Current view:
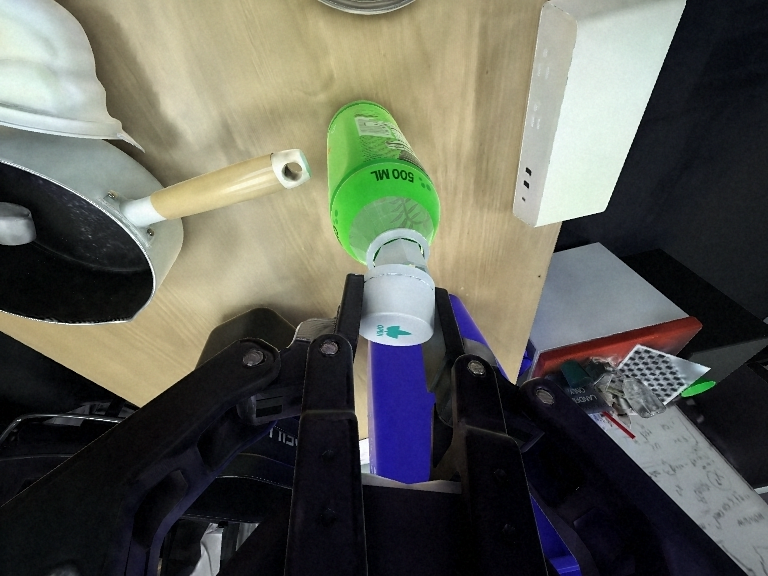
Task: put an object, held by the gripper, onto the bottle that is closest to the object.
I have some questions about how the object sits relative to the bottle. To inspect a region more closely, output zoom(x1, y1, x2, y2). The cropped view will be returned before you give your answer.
zoom(330, 210, 480, 360)
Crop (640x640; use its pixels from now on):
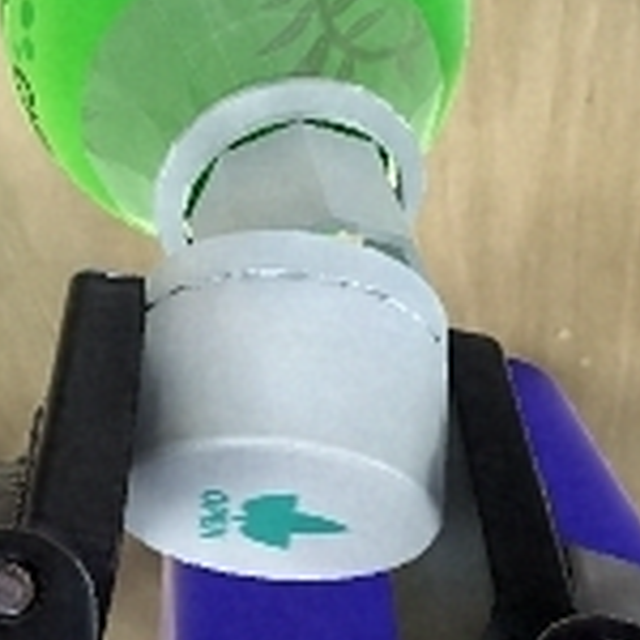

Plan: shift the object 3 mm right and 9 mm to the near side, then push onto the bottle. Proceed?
No. That move goes the wrong way. Swing the object's tail end 17° right and 12° to the near side, pivoting on its leading end. Move the object 3 mm right and 9 mm to the far side. Then slide it straight on.

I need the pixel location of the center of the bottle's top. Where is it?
[322, 309]

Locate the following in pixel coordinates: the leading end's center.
[289, 320]

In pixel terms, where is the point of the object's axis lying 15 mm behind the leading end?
[277, 462]

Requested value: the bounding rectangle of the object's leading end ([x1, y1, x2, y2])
[136, 227, 447, 396]

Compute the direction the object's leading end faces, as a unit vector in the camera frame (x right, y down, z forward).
[0.10, -0.85, 0.52]

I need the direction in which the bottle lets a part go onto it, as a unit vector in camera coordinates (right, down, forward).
[-0.14, -0.68, 0.72]

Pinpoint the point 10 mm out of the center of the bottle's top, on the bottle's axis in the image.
[341, 375]

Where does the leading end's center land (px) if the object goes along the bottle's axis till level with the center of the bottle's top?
[273, 256]

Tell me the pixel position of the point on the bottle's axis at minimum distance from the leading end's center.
[340, 373]
